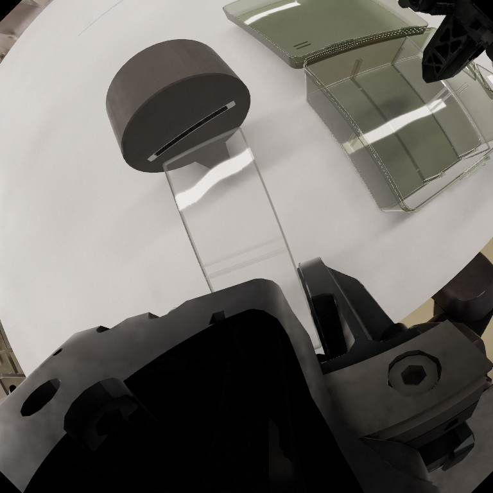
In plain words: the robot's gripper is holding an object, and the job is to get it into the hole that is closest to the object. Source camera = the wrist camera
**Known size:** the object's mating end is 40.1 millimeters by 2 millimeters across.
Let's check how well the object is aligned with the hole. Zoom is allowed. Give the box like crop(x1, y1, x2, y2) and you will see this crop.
crop(40, 60, 300, 320)
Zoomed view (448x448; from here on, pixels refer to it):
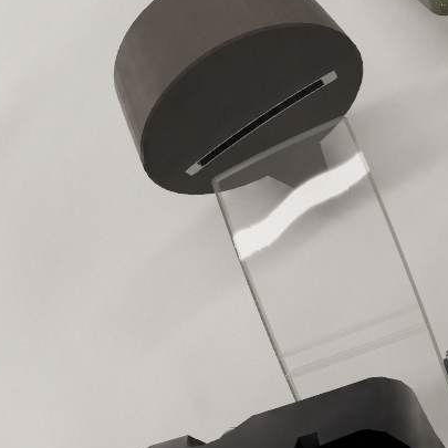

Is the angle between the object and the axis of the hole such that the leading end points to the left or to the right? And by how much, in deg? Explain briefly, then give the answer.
Leading end at (275, 146)
50 mm back along its center line: (344, 324)
If it were straight, that would be at (373, 311)
The difference has a component of 31.8 px to the left
At about 4.12 px/mm, that's 31.8 / 4.12 = 7.7 mm
Its rear end leans asin(7.7 / 50) = 9° that way, so its leading end points to the right
Answer: right, 9 deg

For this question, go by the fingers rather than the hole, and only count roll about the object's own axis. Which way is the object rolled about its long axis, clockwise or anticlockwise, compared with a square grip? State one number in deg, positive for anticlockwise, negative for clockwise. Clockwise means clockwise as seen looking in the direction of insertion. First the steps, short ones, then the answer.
Across its leading end, its midline runs from (213, 179) to (344, 116)
Square in the fingers, that would run from (212, 178) to (345, 116)
So it's rolled about 1° anticlockwise
Answer: 1

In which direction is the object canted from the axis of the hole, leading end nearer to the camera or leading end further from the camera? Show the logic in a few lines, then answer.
If it were straight, the object would be seen about 60° from end-on
It's seen about 67° from end-on
Its rear end leans 67 - 60 = 7° further from the camera, so its leading end points nearer to the camera
Answer: nearer

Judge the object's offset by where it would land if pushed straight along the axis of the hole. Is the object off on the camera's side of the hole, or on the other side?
the camera's side
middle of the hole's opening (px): (258, 122)
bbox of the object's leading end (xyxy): [211, 114, 345, 179]
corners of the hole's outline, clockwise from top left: (196, 163), (321, 78), (324, 84), (202, 166)
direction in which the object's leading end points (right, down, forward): [-0.36, -0.93, -0.08]
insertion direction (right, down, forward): [-0.50, -0.87, 0.04]
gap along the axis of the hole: 11.1 mm
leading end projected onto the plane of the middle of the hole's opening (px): (258, 118)
